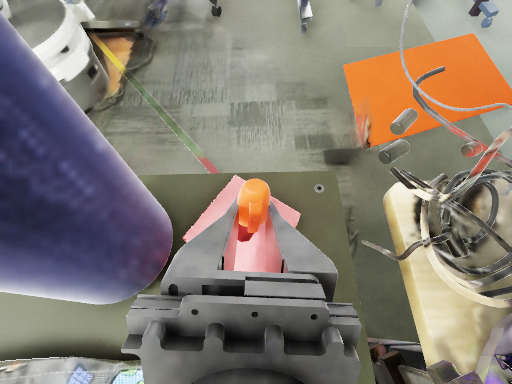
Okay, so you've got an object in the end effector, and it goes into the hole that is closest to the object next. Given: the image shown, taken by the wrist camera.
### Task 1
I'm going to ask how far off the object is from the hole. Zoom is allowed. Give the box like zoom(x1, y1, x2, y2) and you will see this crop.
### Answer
zoom(210, 180, 320, 290)
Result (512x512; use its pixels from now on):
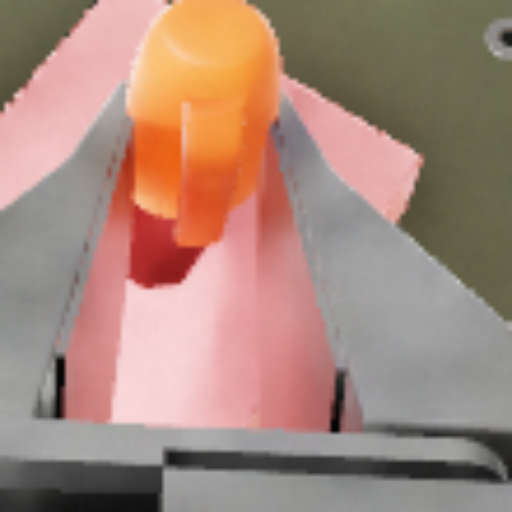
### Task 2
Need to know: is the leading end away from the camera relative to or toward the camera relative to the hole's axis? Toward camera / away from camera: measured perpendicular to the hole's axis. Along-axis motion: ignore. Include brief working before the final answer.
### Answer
Leading end at (193,176), hole at (154,211)
Gap along the axis ≈ 6.8 mm
Pushed straight in, it lands at (194,192)
Its miss has a component of 13.7 px away from the camera
Scale that way ≈ 5.77 px/mm
Offset = 13.7 / 5.77 = 2.4 mm
So: Away
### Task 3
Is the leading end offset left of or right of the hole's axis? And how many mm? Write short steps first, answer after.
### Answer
Leading end at (193,176), hole at (154,211)
Gap along the axis ≈ 6.8 mm
Pushed straight in, it lands at (194,192)
Its miss has a component of 42.3 px right
Scale that way ≈ 6.14 px/mm
Offset = 42.3 / 6.14 = 6.9 mm
So: Right, 6.9 mm
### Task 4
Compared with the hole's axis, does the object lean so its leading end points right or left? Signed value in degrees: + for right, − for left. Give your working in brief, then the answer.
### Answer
Leading end at (193,176)
50 mm back along its center line: (214,35)
If it were straight, that would be at (180,23)
The difference has a component of 32.0 px right
At about 8.24 px/mm, that's 32.0 / 8.24 = 3.9 mm
Its upper end leans asin(3.9 / 50) = 4° that way, so its leading end points left
So: -4
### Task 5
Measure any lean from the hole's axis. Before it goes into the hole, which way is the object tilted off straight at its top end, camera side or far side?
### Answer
Camera side
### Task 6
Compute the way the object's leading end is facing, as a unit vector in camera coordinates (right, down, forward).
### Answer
[-0.07, 0.43, 0.90]
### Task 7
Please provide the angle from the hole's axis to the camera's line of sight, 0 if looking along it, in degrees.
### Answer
21°
